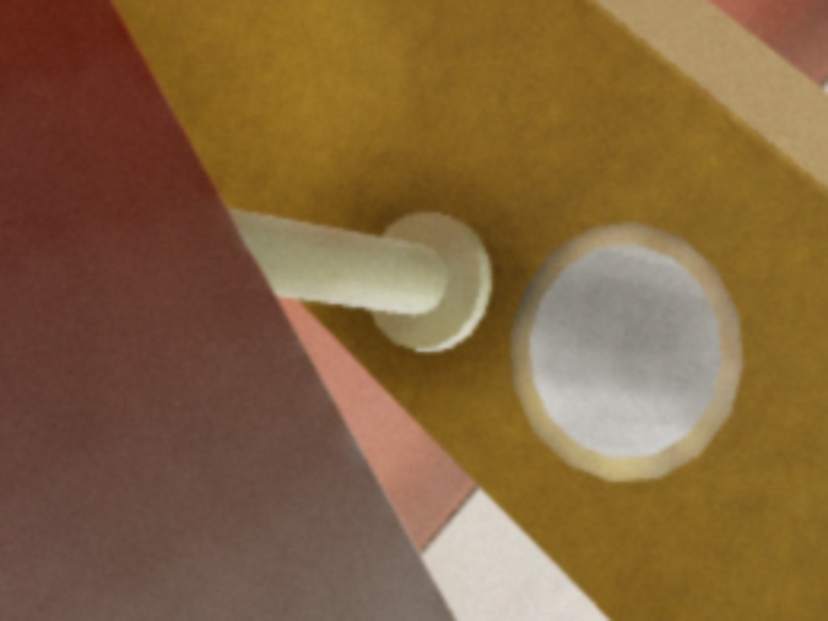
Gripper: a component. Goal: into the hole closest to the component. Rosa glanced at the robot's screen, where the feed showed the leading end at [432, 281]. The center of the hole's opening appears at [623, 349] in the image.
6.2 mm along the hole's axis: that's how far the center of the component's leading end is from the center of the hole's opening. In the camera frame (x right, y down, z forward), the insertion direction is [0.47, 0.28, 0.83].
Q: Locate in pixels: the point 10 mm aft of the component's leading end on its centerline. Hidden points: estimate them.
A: [306, 261]
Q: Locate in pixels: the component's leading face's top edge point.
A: [442, 213]
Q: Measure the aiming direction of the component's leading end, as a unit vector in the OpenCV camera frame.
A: [0.52, 0.28, 0.81]
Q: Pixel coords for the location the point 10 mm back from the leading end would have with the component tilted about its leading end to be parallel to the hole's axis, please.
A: [318, 261]
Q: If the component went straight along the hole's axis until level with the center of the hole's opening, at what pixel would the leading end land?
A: [493, 292]
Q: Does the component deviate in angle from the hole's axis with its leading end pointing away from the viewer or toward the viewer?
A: Toward
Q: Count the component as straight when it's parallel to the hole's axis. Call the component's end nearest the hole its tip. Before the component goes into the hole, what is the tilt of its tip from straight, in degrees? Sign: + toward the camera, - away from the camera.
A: +3°
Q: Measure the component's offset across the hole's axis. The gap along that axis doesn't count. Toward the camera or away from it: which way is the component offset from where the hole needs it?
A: Away
